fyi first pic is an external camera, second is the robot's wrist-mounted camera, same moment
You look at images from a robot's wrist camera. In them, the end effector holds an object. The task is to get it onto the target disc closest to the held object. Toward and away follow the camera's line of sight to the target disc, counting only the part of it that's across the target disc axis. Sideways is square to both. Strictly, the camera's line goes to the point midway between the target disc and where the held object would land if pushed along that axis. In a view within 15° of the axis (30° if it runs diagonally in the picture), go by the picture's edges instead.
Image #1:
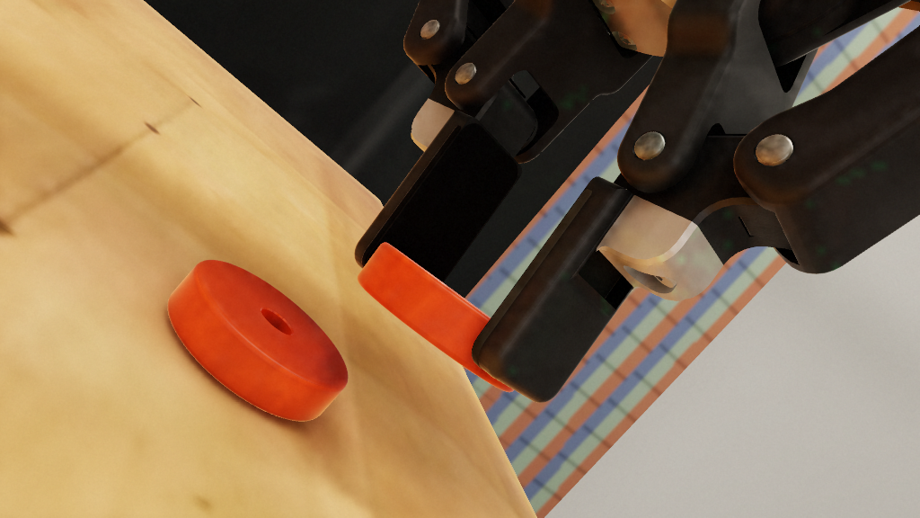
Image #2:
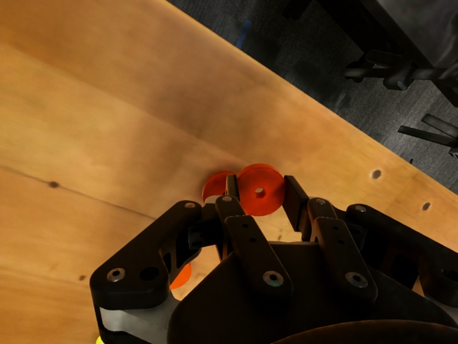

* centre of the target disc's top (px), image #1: (277, 320)
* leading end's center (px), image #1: (433, 335)
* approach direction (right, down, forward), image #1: [-0.67, 0.74, 0.08]
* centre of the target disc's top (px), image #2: (226, 196)
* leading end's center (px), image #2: (258, 187)
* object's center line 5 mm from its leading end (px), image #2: (259, 190)
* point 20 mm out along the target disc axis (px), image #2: (231, 209)
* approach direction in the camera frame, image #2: [-0.18, -0.38, 0.91]
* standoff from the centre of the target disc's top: 18.7 mm
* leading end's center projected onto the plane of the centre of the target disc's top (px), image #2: (251, 177)
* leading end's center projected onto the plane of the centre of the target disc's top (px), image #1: (369, 406)
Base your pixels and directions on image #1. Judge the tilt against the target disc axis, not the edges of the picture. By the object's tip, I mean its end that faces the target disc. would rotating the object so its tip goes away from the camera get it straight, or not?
yes
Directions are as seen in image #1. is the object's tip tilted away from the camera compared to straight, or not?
no
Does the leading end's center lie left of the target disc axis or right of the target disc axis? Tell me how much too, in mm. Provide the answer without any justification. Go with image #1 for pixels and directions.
24.4 mm right
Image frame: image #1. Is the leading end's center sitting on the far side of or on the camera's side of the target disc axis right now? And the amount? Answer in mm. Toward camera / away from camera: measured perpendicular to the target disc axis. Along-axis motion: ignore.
2.2 mm to the camera's side
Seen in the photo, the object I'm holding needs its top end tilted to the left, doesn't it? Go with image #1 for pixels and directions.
No
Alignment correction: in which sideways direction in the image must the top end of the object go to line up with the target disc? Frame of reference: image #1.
Right
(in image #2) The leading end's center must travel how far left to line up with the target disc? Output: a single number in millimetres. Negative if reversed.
24.0
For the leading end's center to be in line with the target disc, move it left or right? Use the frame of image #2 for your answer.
left
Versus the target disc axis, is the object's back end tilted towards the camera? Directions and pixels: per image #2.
yes
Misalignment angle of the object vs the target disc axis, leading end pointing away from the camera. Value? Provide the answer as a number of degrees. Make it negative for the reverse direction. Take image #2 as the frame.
5
